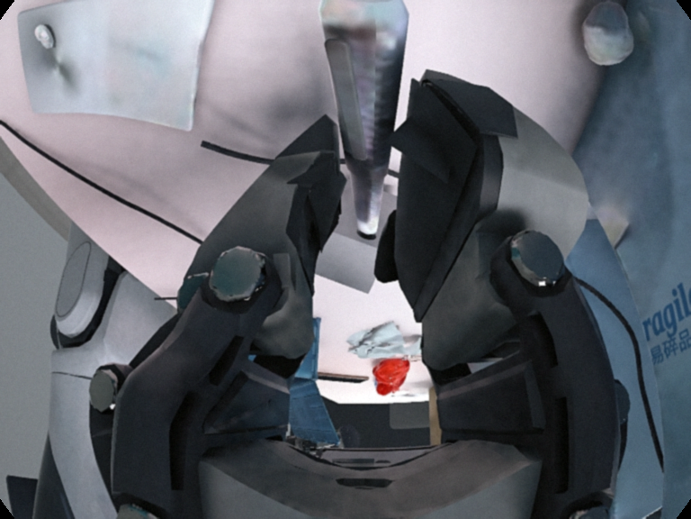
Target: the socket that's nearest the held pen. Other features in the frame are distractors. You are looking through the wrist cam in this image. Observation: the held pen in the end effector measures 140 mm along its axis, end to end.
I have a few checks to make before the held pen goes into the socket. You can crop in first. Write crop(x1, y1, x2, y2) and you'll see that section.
crop(310, 160, 410, 260)
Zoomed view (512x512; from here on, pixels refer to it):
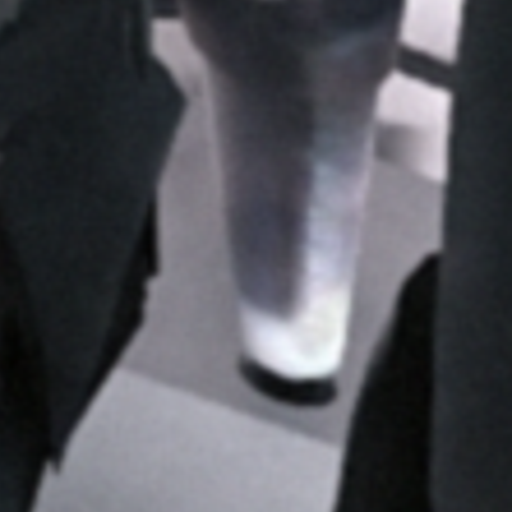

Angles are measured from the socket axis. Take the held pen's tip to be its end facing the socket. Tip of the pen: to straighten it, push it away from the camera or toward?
Toward

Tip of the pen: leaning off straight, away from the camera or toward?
Away

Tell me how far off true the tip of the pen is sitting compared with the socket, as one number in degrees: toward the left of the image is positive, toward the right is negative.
-4.1°

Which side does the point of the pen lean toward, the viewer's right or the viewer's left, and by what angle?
The viewer's right, 4.1°
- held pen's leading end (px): (291, 366)
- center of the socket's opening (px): (287, 378)
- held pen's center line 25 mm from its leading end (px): (290, 308)
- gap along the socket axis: 2.2 mm
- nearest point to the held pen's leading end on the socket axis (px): (291, 365)
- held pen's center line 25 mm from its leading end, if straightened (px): (342, 210)
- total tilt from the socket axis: 28.7°
